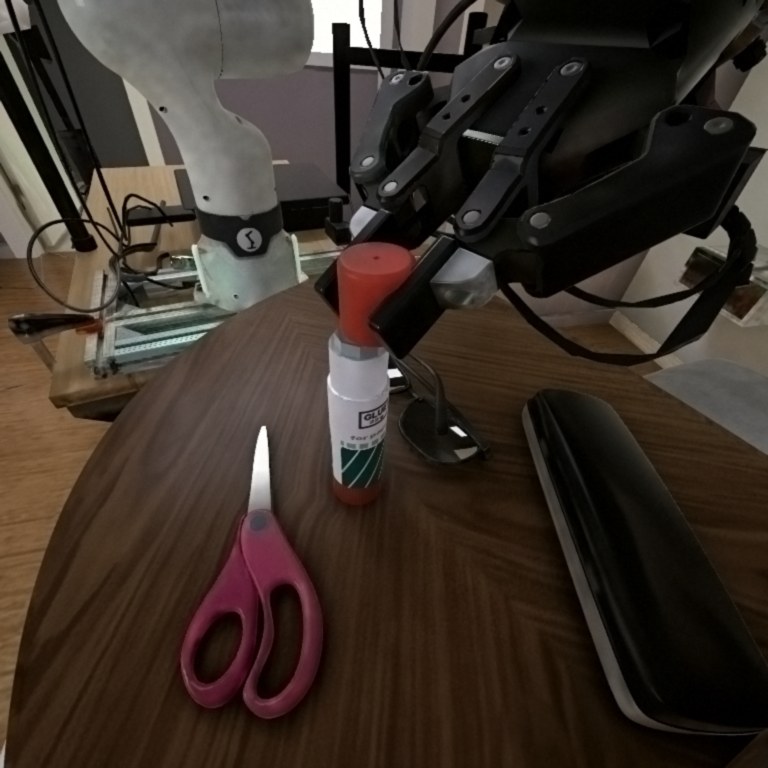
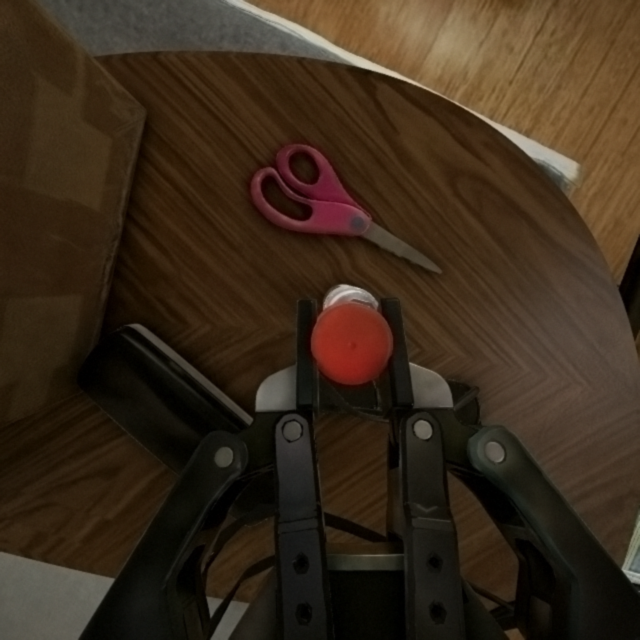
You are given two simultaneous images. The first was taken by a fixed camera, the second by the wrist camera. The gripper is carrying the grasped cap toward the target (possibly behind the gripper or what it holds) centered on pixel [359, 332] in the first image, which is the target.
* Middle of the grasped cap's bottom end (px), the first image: (376, 325)
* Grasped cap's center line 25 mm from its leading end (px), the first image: (377, 262)
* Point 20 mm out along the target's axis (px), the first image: (359, 283)
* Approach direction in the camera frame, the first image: [-0.05, 0.74, 0.67]
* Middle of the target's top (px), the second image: (357, 322)
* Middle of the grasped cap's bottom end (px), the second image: (346, 335)
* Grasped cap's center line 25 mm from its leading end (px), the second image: (351, 344)
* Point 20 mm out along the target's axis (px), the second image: (363, 329)
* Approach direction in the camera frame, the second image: [0.00, -0.12, 0.99]
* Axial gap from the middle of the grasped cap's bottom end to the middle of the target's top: 3.4 mm
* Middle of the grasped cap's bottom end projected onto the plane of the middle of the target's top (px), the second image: (346, 333)
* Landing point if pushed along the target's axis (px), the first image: (375, 333)
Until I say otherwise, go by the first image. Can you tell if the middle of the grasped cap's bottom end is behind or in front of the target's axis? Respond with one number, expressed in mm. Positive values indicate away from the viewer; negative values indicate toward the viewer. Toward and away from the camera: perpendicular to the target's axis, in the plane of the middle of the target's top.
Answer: -0.3
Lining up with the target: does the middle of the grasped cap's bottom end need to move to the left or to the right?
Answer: Left
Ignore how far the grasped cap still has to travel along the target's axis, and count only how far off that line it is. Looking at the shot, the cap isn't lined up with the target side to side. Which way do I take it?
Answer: Left
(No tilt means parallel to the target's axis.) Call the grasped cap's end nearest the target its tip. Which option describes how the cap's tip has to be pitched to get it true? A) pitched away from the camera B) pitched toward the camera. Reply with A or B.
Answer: B
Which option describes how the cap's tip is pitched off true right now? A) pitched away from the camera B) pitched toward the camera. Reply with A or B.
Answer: A
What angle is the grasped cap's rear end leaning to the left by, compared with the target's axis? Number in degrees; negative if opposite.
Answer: 2
